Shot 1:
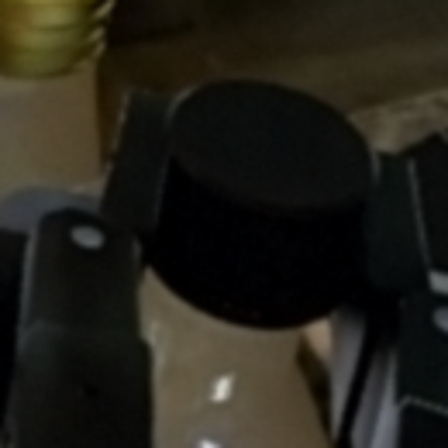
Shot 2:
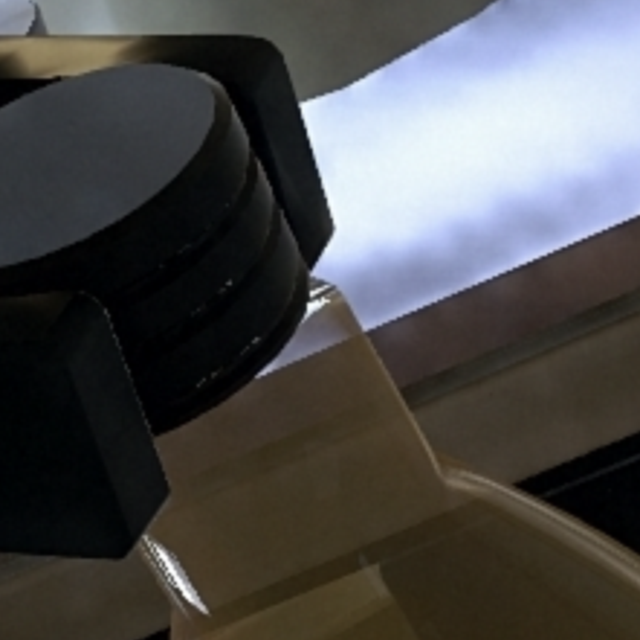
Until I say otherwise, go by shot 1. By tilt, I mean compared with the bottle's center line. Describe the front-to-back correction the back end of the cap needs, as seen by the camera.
Leaning toward the camera
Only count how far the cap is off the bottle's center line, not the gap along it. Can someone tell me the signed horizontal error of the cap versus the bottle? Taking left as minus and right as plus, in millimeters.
+1.7 mm
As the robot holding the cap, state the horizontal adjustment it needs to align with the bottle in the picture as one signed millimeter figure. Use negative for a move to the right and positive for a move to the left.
+1.7 mm
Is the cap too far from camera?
No
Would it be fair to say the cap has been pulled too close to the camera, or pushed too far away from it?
pulled
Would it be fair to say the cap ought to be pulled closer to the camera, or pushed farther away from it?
pushed
